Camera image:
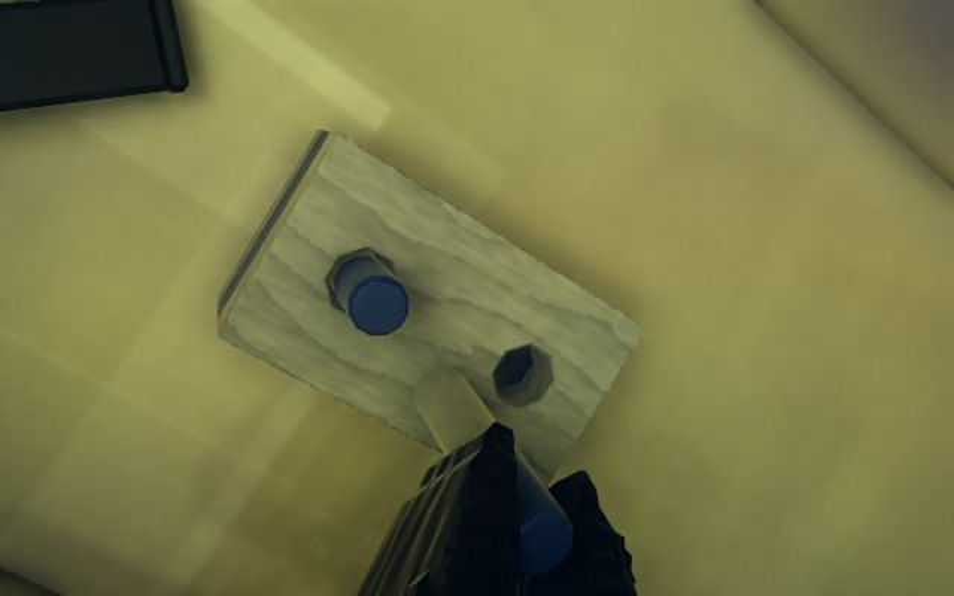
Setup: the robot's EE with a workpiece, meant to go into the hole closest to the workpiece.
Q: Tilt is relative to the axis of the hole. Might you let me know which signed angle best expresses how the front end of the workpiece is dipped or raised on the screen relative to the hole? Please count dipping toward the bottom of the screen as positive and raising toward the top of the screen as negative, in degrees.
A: -7°
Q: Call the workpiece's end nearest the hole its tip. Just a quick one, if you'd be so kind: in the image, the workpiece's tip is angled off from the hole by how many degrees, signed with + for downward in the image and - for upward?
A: -7°
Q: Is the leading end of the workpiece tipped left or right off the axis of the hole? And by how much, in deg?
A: 2 degrees left
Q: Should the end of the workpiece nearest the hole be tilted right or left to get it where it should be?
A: right
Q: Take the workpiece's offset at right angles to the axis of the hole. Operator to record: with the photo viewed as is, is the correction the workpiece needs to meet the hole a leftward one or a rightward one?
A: Rightward
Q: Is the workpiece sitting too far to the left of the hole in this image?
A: Yes
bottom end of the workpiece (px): (439, 391)
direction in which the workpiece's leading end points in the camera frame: [-0.31, -0.31, 0.90]
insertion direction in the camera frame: [-0.27, -0.20, 0.94]
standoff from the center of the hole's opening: 3 mm
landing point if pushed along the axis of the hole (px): (435, 386)
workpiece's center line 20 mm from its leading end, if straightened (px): (472, 435)
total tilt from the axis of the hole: 7 degrees
